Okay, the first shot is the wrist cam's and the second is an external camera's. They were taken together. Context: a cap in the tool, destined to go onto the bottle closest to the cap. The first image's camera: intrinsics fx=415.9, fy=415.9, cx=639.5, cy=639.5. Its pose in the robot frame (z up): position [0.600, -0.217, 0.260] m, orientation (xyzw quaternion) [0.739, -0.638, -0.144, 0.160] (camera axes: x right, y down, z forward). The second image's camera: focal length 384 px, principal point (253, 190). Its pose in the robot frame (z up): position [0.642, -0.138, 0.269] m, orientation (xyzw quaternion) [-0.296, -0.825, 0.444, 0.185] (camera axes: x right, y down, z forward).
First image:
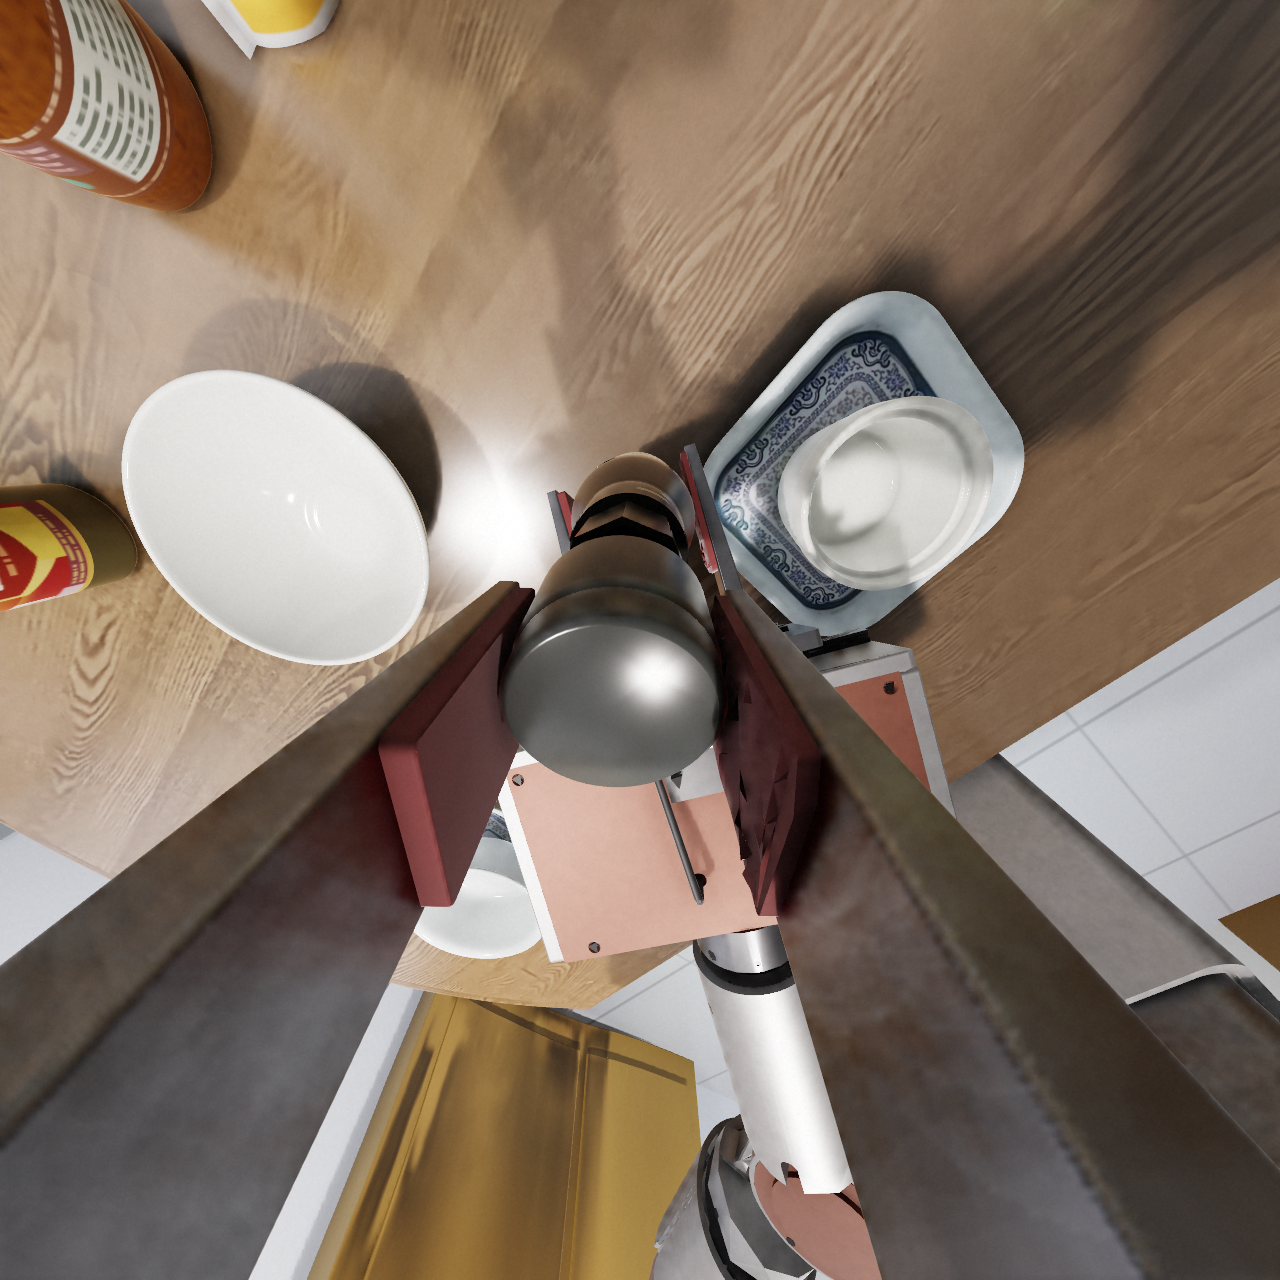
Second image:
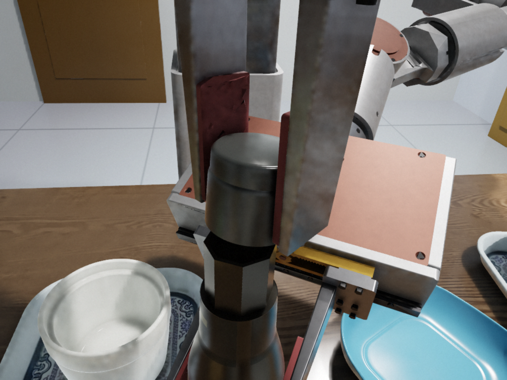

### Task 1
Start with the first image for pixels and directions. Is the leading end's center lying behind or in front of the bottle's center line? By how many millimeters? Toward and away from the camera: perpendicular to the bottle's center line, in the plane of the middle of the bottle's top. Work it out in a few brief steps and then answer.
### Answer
The first image: leading end at (621, 618), bottle at (624, 584)
The second image: leading end at (249, 219), bottle at (240, 241)
Let g be the gap along the axis, d the offset away from the first image's camera, and s the offset to the right in the first image
s ≈ 0.4 mm
In the first image it looks 6.2 mm out along the axis: 0.3 g + 0.95 d - 0.01 s = 6.2
In the second image it looks 7.3 mm out along the axis: 0.76 g + 0.42 d + 0.49 s = 7.3
Solving: g = 7.0 mm, d = 4.3 mm
Answer: behind, 4.3 mm
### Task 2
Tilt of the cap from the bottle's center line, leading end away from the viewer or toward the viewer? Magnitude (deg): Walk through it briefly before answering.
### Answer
Leading end at (621, 618)
20 mm back along its center line: (616, 684)
If it were straight, that would be at (615, 670)
The difference has a component of 13.9 px away from the viewer
At about 6.07 px/mm, that's 13.9 / 6.07 = 2.3 mm
Its tail end leans asin(2.3 / 20) = 7° that way, so its leading end points toward the viewer
Answer: toward, 7°
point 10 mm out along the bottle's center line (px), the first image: (621, 601)
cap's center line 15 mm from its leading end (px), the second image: (255, 181)
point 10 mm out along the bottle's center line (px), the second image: (241, 218)
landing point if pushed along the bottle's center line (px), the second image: (249, 235)
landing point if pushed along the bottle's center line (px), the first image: (623, 605)
